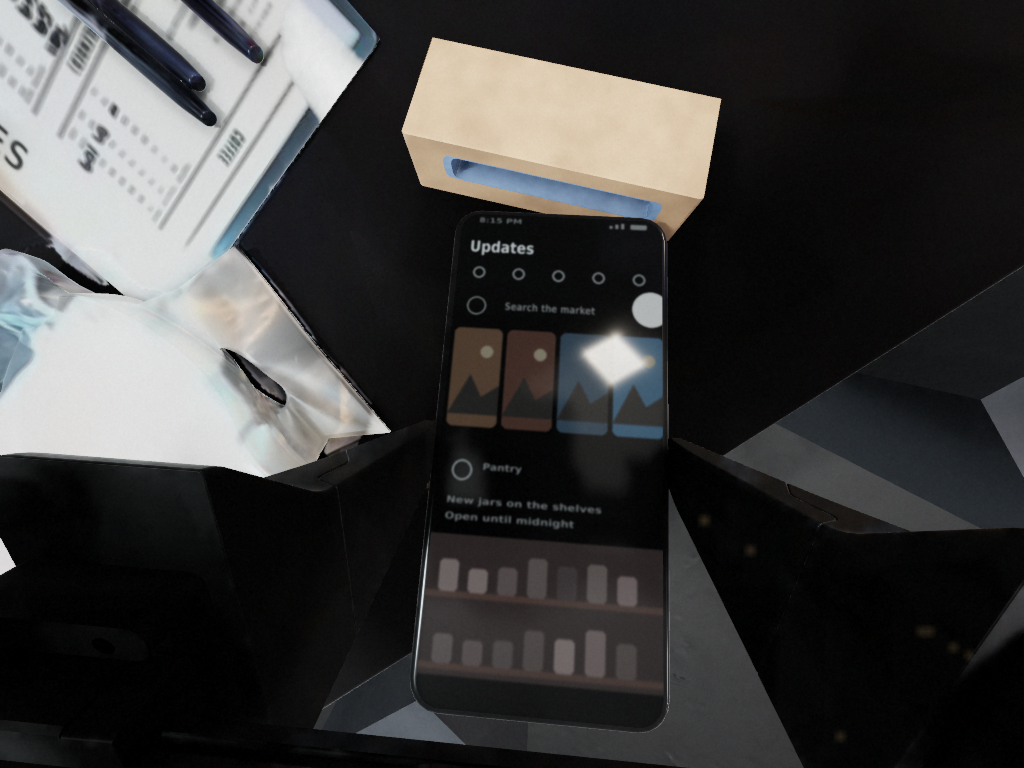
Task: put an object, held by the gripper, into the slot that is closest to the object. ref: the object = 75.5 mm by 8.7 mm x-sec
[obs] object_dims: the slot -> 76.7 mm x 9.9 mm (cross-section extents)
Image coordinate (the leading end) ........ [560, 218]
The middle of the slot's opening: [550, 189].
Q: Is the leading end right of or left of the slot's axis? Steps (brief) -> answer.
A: Leading end at [560, 218], slot at [550, 189]
Gap along the axis ≈ 11.7 mm
Pushed straight in, it lands at [566, 190]
Its miss has a component of 16.3 px right
Scale that way ≈ 2.67 px/mm
Offset = 16.3 / 2.67 = 6.1 mm
So: right

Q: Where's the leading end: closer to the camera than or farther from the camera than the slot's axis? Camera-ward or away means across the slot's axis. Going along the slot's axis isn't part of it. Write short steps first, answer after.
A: Leading end at [560, 218], slot at [550, 189]
Gap along the axis ≈ 11.7 mm
Pushed straight in, it lands at [566, 190]
Its miss has a component of 3.0 px closer to the camera
Scale that way ≈ 1.96 px/mm
Offset = 3.0 / 1.96 = 1.5 mm
So: closer

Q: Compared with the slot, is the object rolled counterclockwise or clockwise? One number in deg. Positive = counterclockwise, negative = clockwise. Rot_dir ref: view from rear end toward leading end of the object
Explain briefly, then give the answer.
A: Across its leading end, its midline runs from [470, 214] to [651, 223]
Matched to the slot, that would run from [469, 212] to [650, 224]
So it's rolled about 2° counterclockwise
So: 2

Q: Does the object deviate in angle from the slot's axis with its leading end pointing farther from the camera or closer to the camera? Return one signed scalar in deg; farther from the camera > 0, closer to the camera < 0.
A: 1

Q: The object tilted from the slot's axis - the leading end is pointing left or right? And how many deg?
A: 10° left

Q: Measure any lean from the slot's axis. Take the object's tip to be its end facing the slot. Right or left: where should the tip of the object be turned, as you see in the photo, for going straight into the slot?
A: right

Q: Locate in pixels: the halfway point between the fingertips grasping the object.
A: [544, 444]

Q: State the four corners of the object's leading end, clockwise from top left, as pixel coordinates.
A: [468, 207], [656, 215], [647, 229], [471, 221]

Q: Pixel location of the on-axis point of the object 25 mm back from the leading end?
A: [557, 282]

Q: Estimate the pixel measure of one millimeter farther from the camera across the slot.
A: 1.9

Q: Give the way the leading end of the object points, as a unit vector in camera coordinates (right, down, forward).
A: [0.07, -0.99, 0.16]

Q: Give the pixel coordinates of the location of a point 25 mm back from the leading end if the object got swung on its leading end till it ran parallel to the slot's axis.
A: [545, 281]

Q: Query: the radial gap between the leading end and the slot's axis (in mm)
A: 6.3
